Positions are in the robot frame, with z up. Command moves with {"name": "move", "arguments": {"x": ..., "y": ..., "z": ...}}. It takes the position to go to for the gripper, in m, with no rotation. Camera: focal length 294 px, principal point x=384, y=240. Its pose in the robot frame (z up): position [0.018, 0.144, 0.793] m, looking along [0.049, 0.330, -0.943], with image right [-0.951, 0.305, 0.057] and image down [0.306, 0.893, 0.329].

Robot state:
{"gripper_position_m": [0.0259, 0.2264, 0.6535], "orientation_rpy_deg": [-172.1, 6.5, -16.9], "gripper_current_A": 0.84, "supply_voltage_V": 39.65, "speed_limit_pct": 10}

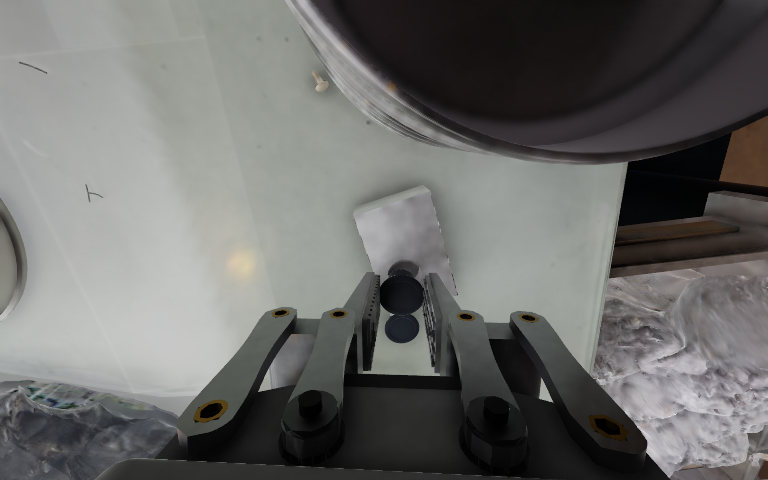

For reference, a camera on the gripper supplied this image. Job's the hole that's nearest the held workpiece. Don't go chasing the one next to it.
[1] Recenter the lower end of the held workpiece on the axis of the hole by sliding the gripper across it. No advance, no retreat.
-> {"name": "move", "arguments": {"x": 0.0231, "y": 0.2293, "z": 0.6535}}
